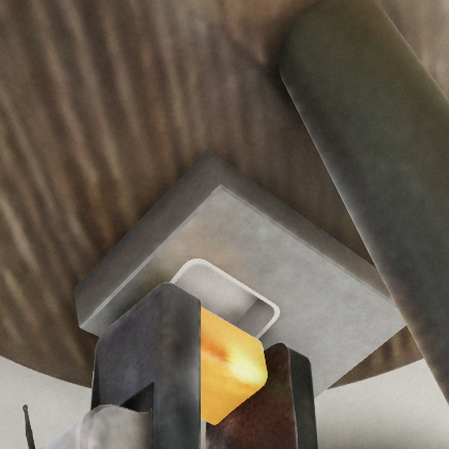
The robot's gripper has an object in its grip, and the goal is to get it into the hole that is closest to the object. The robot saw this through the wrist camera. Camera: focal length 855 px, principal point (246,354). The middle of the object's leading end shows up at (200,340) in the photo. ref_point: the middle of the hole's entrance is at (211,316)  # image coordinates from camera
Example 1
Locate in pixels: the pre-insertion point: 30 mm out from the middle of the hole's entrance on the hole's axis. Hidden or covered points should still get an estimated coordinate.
(249,443)

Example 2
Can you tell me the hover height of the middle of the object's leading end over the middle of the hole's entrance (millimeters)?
2.9

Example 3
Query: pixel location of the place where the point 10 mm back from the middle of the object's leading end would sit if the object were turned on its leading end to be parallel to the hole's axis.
(211,380)

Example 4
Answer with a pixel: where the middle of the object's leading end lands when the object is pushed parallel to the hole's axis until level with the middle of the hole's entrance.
(197,329)

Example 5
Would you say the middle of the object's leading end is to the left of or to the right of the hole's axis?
left

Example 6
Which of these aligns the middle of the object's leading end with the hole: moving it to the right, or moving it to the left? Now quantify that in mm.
3.3 mm right

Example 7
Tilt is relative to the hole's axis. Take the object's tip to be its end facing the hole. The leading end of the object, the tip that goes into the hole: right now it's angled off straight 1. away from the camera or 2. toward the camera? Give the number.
2

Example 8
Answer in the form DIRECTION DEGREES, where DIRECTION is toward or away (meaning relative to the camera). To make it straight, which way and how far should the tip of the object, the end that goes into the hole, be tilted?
away 2

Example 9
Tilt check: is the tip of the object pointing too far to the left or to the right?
right

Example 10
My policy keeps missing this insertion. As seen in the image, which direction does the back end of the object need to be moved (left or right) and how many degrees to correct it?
Right, 3 degrees

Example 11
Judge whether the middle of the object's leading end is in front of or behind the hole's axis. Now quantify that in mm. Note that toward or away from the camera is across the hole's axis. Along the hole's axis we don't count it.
2.2 mm behind

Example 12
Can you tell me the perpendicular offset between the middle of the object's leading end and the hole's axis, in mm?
4.0
